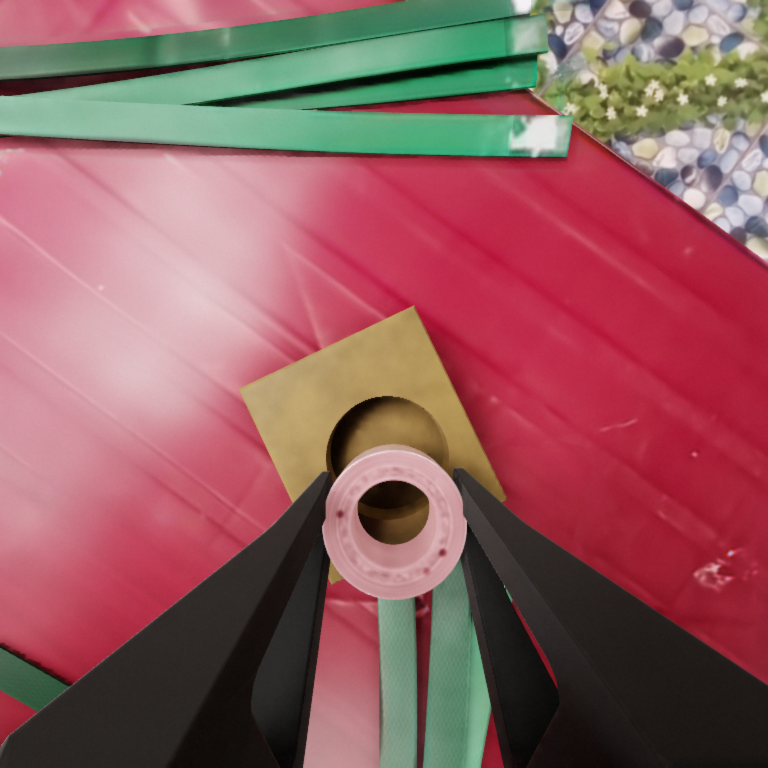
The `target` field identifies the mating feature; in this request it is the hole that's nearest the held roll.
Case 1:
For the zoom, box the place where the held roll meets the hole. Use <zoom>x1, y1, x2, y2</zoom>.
<zoom>190, 360, 590, 760</zoom>
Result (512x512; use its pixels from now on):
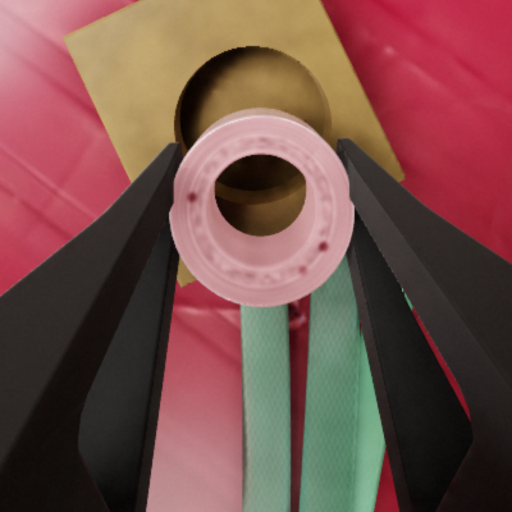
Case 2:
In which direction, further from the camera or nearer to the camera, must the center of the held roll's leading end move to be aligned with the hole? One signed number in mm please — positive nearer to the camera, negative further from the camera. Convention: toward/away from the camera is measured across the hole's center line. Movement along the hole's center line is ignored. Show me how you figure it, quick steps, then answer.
Leading end at (260, 187), hole at (252, 125)
Gap along the axis ≈ 2.9 mm
Pushed straight in, it lands at (259, 184)
Its miss has a component of 59.1 px further from the camera
Scale that way ≈ 3.74 px/mm
Offset = 59.1 / 3.74 = 15.8 mm
So: 15.8
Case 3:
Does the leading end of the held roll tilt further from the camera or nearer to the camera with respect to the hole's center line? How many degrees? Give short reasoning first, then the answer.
Leading end at (260, 187)
10 mm back along its center line: (261, 200)
If it were straight, that would be at (261, 203)
The difference has a component of 3.1 px nearer to the camera
At about 4.23 px/mm, that's 3.1 / 4.23 = 0.7 mm
Its back end leans asin(0.7 / 10) = 4° that way, so its leading end points further from the camera
So: 4° further
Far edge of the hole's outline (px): (259, 204)
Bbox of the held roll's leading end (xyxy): [181, 108, 339, 270]
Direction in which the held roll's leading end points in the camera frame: [0.01, 0.08, 1.00]
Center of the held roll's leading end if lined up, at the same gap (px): (253, 127)
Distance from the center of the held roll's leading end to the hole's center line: 15.8 mm
